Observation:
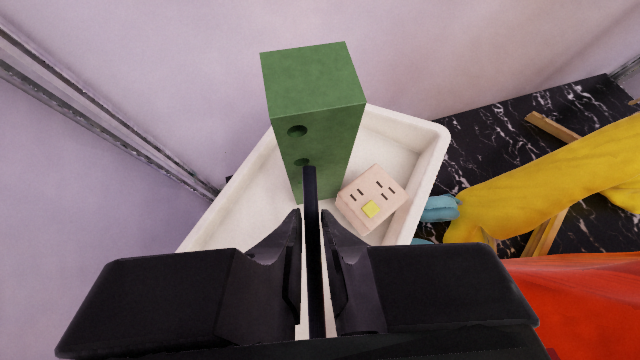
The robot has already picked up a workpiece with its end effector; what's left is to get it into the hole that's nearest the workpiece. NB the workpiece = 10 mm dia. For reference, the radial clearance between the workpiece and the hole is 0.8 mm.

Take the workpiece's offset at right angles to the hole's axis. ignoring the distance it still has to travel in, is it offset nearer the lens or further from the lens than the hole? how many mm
further from the lens, 3 mm

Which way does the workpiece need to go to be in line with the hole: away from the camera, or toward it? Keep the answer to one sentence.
It needs to go toward the camera.

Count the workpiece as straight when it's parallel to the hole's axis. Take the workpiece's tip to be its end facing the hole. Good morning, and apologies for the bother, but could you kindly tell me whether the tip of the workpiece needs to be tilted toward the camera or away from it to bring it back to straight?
Away

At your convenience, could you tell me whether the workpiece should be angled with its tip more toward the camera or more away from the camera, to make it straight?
Away

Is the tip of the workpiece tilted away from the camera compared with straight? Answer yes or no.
no

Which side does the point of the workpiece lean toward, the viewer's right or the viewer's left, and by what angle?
The viewer's right, 9°

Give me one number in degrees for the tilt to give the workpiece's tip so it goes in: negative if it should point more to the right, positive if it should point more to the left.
+9°

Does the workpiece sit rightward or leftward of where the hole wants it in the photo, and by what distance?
Rightward, 4 mm
